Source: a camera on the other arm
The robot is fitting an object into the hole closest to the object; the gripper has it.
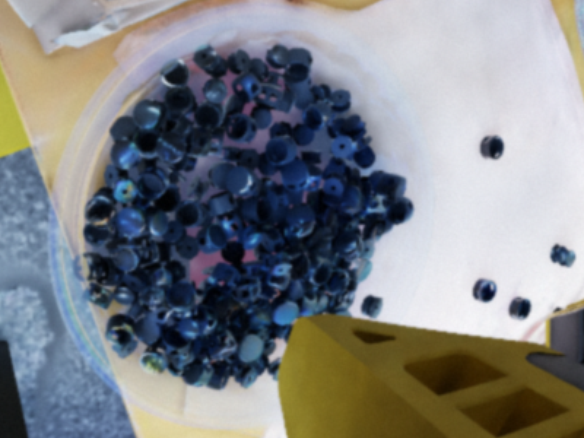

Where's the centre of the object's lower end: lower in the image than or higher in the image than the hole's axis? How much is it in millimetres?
higher, 1.5 mm

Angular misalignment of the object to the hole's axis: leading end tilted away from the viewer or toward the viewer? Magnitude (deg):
Can't tell exactly from this view: probably between 18° toward and 11° away. I'd look again from closer, or from another side.

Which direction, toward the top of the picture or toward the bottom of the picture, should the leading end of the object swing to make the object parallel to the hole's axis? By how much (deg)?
Can't tell exactly from this view: probably between 4° up and 24° down. A closer look or another angle would help.
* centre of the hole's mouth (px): x=524, y=309
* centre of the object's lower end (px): x=556, y=316
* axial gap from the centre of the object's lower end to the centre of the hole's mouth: 35.4 mm
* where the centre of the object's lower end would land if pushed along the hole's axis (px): x=524, y=307
